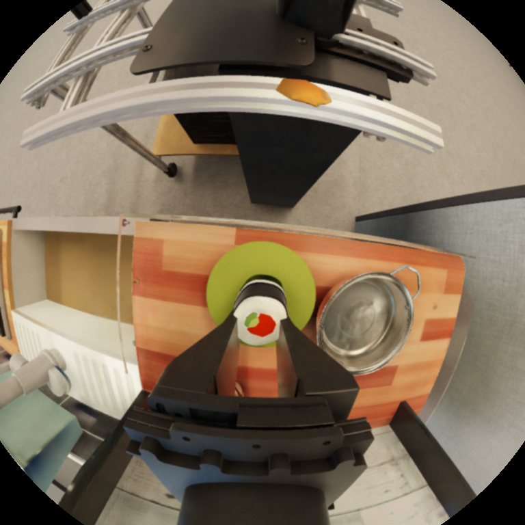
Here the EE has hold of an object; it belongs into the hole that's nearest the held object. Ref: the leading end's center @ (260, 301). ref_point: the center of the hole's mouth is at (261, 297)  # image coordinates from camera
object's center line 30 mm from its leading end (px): (258, 323)
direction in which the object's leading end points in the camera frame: [0.02, -0.26, 0.97]
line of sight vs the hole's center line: 13.9°
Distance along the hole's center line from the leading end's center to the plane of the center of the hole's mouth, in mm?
Can't tell exactly when looking along the axis: about 0 to 15 mm. A side view would settle it.
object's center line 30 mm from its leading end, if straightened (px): (260, 315)
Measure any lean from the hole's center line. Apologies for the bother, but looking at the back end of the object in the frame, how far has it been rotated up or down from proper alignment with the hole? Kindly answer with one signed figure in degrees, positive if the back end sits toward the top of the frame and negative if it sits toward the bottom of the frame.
-10.2°
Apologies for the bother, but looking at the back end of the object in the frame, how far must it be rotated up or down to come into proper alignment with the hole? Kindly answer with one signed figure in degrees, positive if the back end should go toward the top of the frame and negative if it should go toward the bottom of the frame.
+10.2°
